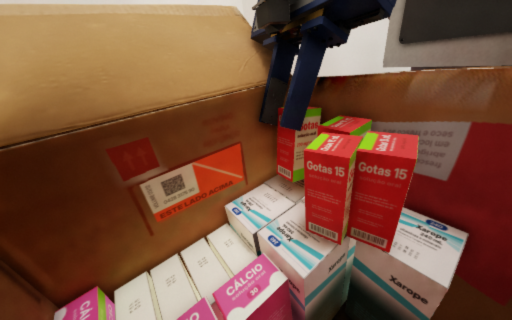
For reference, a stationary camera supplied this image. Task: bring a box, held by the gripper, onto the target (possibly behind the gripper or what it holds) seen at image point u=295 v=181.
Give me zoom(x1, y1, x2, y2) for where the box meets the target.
zoom(240, 110, 370, 240)
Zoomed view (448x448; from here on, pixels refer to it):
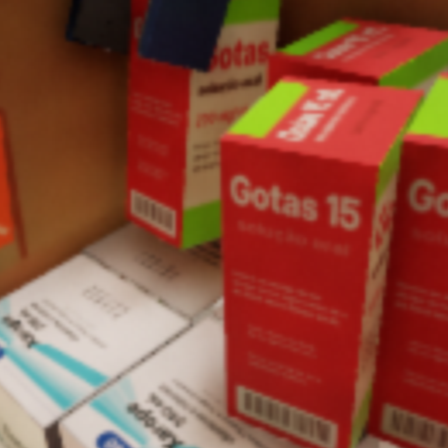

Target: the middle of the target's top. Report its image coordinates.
[189, 244]

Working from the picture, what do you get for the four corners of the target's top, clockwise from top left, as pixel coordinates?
[80, 250], [188, 188], [306, 239], [191, 320]

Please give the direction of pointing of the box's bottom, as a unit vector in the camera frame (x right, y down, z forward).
[0.01, 0.94, 0.35]

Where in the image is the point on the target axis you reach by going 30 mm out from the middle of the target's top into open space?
[186, 180]

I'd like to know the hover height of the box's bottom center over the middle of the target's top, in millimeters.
12

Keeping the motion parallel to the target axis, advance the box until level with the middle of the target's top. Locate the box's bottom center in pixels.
[191, 246]

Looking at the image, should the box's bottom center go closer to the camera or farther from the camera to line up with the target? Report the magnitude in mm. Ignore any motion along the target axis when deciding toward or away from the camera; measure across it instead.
Can't tell exactly from this view: probably between 4 mm closer and 6 mm farther. I'd look again from closer, or from another side.

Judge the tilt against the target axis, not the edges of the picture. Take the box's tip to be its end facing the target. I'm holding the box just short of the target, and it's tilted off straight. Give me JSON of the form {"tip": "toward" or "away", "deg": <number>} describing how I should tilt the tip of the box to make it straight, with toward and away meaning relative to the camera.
{"tip": "away", "deg": 9}

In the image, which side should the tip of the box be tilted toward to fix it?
Right
